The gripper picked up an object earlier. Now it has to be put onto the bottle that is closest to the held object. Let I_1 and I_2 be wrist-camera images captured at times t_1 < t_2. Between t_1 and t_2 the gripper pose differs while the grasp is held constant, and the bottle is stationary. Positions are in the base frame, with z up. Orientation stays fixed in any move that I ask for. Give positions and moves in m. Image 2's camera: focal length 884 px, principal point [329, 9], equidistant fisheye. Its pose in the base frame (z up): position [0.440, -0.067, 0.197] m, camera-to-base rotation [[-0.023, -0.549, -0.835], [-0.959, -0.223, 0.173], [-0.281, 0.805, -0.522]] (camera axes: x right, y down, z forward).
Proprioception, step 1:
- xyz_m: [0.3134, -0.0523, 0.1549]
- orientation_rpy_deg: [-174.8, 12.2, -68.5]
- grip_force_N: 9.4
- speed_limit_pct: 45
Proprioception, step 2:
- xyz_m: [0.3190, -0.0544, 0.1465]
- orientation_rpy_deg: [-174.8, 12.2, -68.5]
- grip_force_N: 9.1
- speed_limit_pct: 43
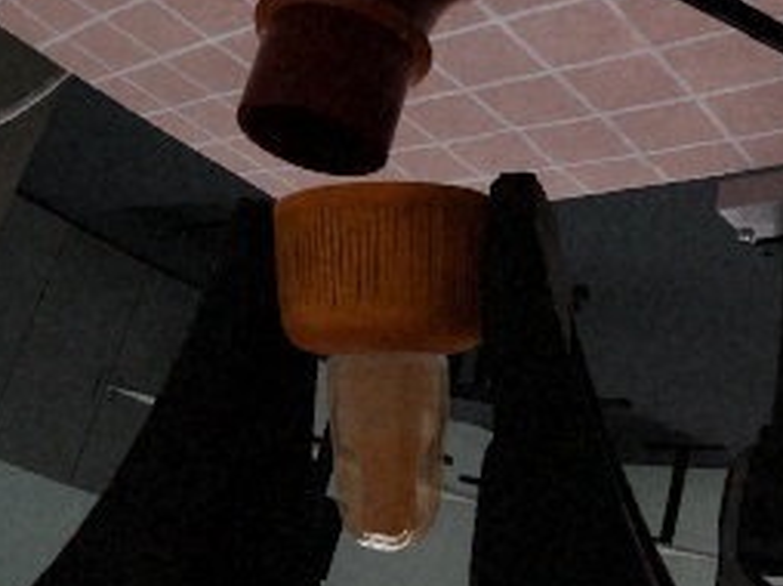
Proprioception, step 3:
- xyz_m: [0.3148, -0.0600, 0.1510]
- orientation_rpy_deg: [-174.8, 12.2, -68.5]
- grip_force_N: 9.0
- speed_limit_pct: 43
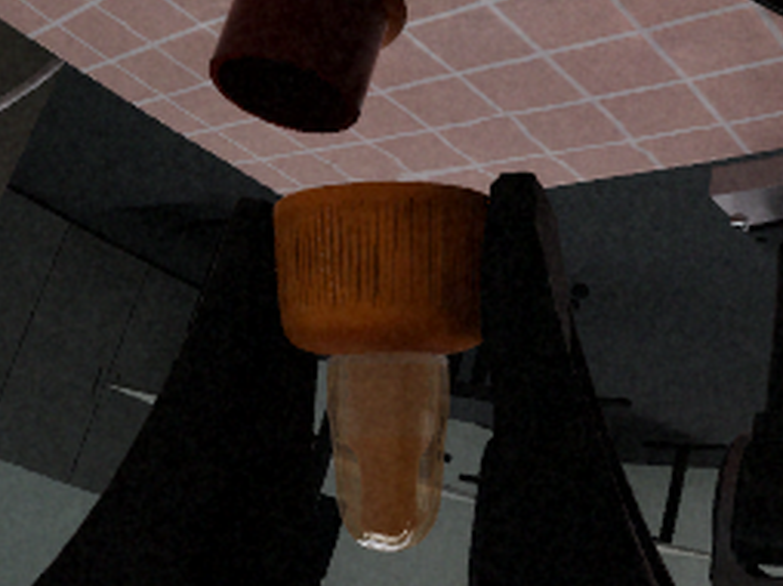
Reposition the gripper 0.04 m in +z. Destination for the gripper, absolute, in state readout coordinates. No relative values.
[0.3148, -0.0600, 0.1910]
